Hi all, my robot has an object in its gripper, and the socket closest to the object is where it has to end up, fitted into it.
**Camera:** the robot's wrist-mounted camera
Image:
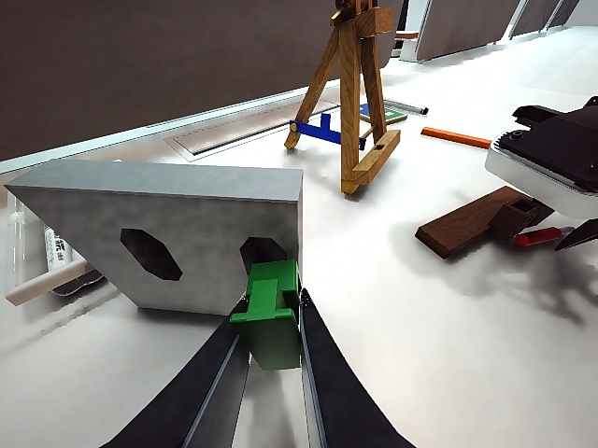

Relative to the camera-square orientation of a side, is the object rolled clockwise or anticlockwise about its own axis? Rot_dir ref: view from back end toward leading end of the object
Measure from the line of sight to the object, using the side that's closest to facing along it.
anticlockwise
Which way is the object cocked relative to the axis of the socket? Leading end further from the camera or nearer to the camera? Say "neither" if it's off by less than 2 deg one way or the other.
further
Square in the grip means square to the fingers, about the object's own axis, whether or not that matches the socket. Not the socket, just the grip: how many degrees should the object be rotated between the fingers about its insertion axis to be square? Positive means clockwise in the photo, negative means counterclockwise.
8°
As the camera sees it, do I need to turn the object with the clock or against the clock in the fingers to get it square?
with
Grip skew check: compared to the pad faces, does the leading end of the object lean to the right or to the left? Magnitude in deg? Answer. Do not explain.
0 deg
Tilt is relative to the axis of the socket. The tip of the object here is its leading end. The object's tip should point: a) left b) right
b
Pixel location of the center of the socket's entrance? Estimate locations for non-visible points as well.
(265, 266)
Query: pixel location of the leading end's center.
(279, 278)
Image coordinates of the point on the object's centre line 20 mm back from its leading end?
(276, 315)
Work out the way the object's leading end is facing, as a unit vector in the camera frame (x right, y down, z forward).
[-0.02, -0.62, 0.79]
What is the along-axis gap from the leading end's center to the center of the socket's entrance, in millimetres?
6.3
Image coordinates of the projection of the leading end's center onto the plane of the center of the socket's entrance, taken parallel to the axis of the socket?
(280, 268)
